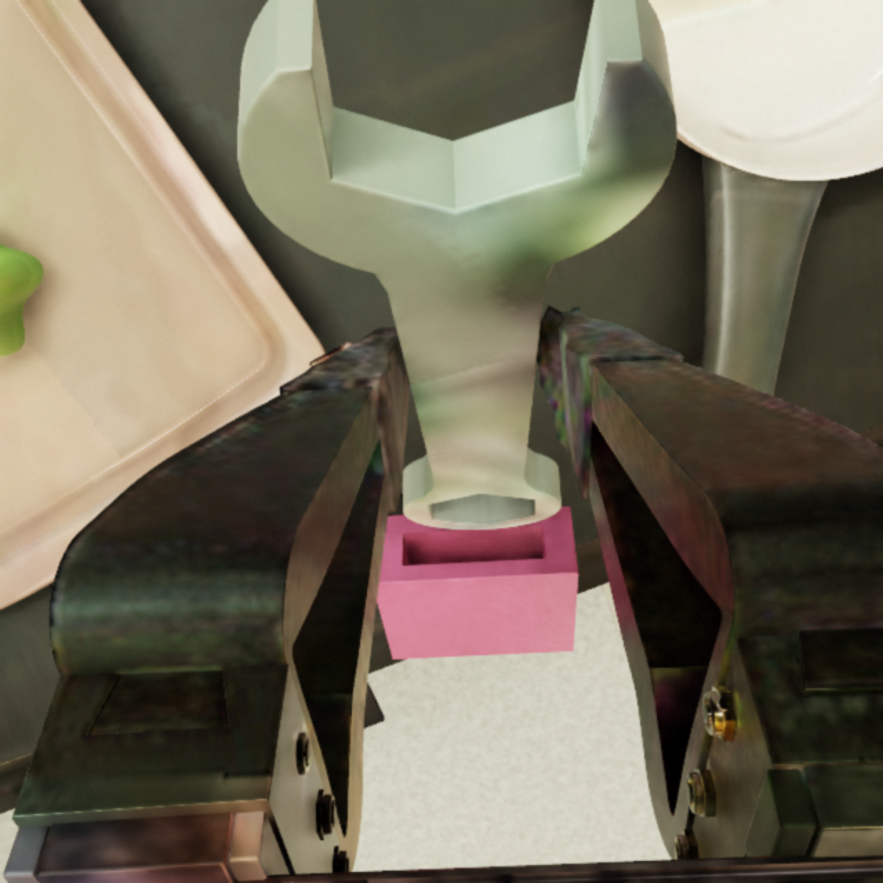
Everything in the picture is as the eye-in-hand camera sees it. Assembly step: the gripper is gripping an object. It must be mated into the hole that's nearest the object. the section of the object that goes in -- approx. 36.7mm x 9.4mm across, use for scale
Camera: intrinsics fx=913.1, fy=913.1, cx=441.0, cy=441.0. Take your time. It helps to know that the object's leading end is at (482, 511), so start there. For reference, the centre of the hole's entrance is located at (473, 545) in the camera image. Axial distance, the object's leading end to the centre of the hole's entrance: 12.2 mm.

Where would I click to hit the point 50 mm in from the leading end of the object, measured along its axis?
(479, 447)
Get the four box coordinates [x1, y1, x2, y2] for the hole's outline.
[402, 525, 546, 565]
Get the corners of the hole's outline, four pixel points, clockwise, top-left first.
(402, 533), (543, 525), (546, 558), (402, 565)
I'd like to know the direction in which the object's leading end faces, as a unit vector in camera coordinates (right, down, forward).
[0.06, 0.33, 0.94]
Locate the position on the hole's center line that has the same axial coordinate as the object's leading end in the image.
(470, 519)
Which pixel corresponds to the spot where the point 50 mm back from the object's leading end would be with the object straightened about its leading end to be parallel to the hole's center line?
(471, 375)
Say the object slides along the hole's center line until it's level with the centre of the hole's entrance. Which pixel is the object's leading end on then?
(484, 538)
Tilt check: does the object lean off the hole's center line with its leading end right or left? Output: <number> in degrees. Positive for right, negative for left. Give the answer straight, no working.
-0.2
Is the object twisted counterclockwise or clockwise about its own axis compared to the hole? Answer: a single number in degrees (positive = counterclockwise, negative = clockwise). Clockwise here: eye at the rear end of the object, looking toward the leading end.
-0.2
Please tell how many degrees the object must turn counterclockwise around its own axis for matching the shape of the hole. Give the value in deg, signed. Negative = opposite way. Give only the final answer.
0.2
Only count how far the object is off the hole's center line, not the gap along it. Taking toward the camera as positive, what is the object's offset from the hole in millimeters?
-2 mm
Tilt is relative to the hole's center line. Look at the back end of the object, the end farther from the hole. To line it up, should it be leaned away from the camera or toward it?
Away
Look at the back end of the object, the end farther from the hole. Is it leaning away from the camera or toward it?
Toward it
